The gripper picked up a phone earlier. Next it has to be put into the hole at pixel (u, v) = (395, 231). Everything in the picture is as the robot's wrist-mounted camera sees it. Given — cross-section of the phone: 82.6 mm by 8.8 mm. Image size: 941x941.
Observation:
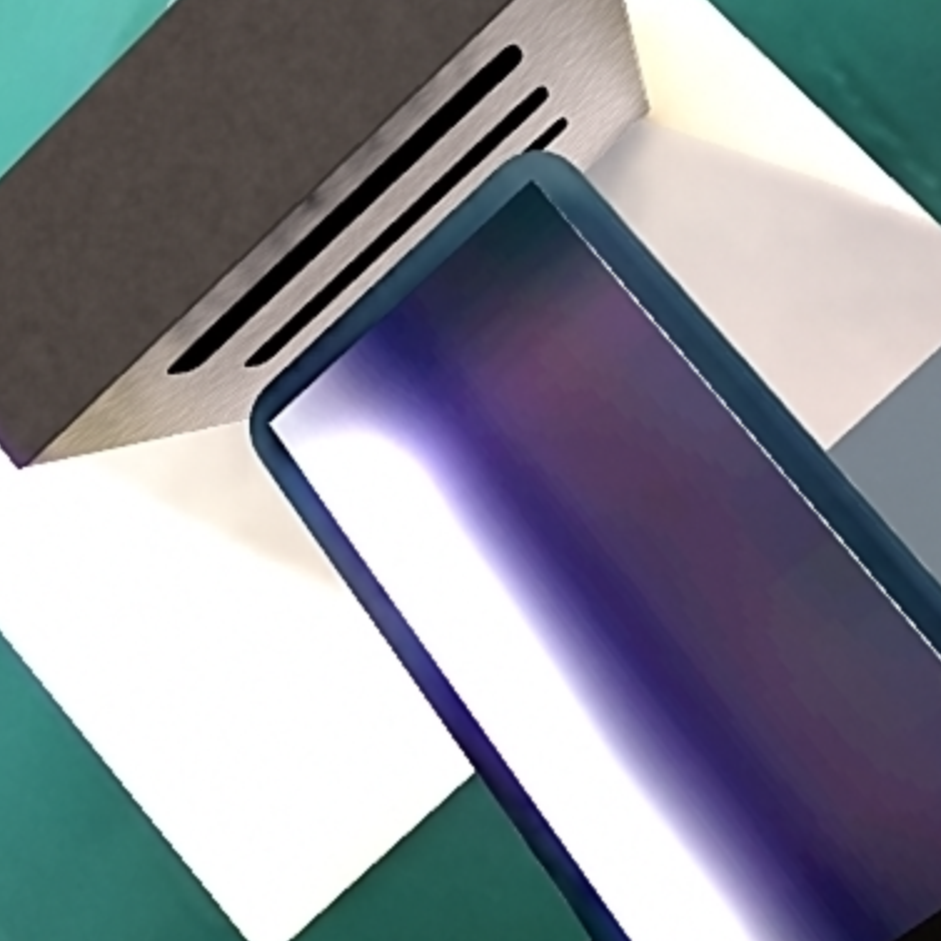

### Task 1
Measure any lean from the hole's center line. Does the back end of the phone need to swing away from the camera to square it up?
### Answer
Yes
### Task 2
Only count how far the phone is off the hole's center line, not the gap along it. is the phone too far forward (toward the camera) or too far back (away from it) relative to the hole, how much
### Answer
too far forward, 17.1 mm
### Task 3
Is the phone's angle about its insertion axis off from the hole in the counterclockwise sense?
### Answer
Yes.
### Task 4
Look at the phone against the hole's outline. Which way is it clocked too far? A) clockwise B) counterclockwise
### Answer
B
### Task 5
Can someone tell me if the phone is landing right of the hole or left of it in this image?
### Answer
It's landing left of it.
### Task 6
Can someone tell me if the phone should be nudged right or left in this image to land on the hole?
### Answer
It should be nudged right.
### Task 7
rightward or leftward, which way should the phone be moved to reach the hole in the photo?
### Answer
rightward
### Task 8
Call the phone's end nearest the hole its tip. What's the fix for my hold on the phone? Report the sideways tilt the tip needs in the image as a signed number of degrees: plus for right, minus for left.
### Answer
-3°
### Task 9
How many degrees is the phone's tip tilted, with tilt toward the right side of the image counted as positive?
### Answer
3°
